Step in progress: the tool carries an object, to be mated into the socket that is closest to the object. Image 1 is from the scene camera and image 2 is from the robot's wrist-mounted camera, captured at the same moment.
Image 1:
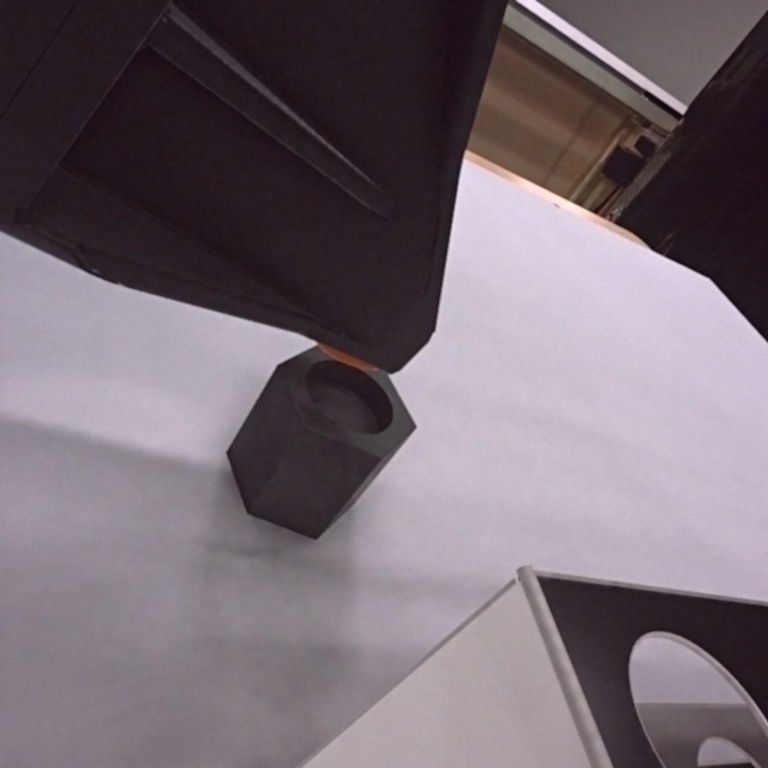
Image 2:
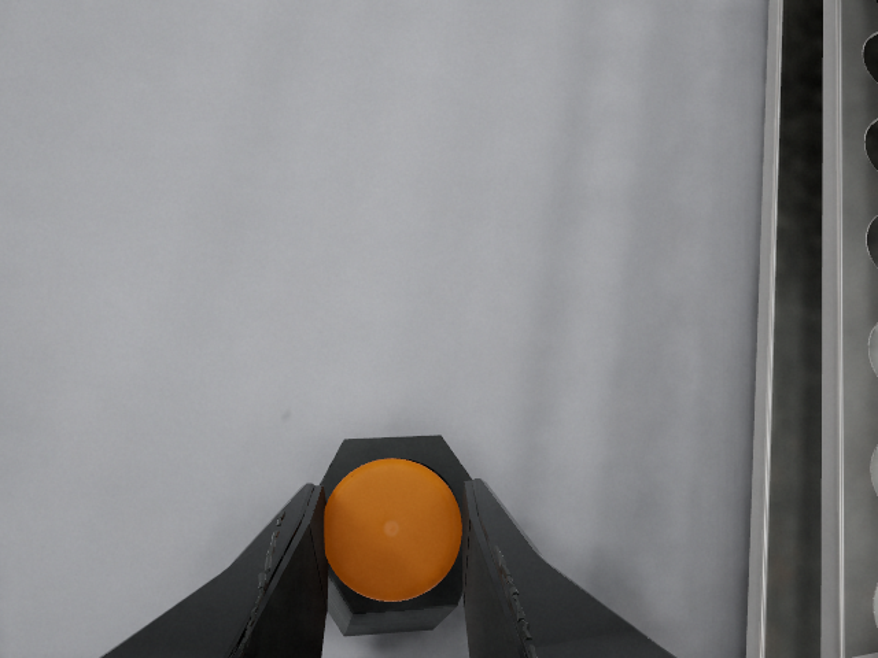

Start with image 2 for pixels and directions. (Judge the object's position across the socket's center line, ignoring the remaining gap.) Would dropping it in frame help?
No
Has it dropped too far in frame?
Yes
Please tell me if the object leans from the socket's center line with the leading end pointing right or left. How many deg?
right, 8 degrees
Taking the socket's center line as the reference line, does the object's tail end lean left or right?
left
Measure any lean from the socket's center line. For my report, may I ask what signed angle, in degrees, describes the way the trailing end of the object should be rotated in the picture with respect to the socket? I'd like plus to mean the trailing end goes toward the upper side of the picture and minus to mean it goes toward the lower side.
+10°
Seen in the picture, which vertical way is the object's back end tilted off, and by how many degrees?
Down, 10°
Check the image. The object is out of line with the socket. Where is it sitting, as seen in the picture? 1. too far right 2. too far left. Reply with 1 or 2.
2
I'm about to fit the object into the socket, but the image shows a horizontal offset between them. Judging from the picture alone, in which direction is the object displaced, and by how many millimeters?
Left, 2.1 mm.
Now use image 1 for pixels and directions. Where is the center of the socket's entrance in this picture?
[350, 395]
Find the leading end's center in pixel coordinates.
[359, 339]
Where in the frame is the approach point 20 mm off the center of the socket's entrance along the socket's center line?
[396, 331]
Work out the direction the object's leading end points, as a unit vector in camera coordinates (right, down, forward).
[-0.29, 0.78, 0.56]
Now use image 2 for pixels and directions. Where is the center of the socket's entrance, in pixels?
[399, 519]
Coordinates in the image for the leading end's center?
[394, 531]
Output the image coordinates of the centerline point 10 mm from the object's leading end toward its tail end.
[391, 528]
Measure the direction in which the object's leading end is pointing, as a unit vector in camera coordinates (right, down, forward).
[0.00, 0.24, 0.97]
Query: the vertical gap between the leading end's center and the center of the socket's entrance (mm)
14.6 mm
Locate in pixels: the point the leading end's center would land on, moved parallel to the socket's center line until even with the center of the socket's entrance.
[386, 549]
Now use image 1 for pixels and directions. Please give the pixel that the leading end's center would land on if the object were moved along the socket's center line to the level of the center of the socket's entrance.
[328, 386]
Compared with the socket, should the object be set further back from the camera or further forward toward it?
Further back
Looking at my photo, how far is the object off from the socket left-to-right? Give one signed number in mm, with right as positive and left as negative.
-5.3 mm
